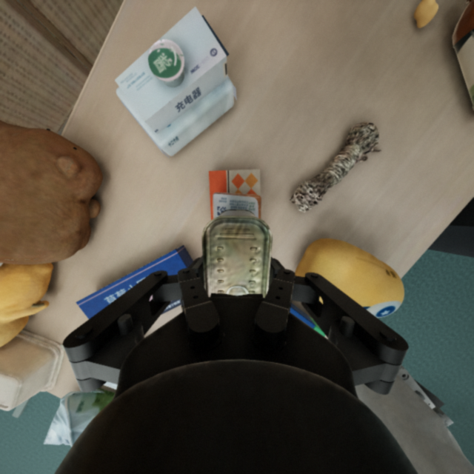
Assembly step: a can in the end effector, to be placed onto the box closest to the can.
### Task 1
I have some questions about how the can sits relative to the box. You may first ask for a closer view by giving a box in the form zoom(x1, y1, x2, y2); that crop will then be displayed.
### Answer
zoom(130, 110, 380, 360)
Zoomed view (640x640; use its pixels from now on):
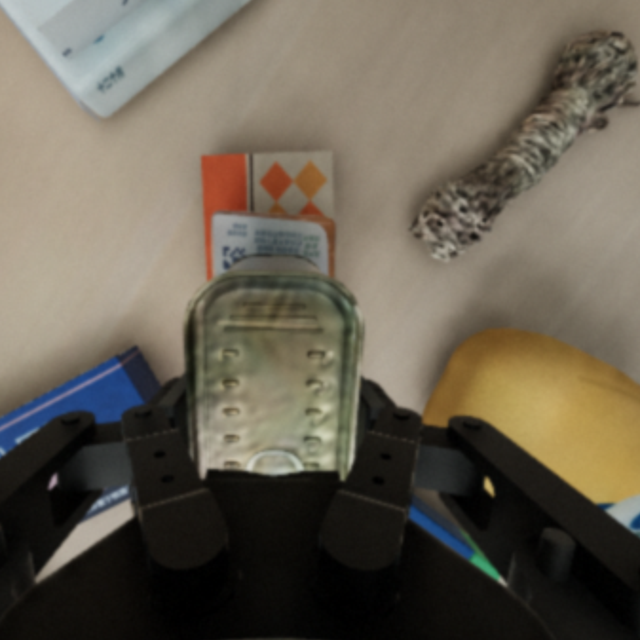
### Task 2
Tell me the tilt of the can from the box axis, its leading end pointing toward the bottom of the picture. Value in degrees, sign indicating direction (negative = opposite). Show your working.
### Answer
Leading end at [273, 344]
50 mm back along its center line: [272, 383]
If it were straight, that would be at [273, 368]
The difference has a component of 15.0 px toward the bottom of the picture
At about 2.36 px/mm, that's 15.0 / 2.36 = 6.4 mm
Its back end leans asin(6.4 / 50) = 7° that way, so its leading end points toward the top of the picture
So: -7
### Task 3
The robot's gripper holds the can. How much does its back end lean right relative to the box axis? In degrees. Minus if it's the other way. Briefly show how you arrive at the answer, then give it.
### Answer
Leading end at [273, 344]
50 mm back along its center line: [272, 383]
If it were straight, that would be at [273, 368]
The difference has a component of 0.2 px left
At about 2.44 px/mm, that's 0.2 / 2.44 = 0.1 mm
Its back end leans asin(0.1 / 50) = 0° that way
So: 0
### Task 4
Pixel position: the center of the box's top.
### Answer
[272, 328]
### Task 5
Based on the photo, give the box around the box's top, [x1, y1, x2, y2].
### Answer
[196, 149, 339, 484]
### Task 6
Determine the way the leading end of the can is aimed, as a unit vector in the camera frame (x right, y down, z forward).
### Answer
[0.00, -0.27, 0.96]
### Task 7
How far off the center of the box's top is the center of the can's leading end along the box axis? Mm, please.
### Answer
Unclear when looking along the axis: about 44 to 71 mm. A look from the side would help.
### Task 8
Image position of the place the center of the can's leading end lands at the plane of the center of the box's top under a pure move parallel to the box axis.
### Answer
[273, 327]
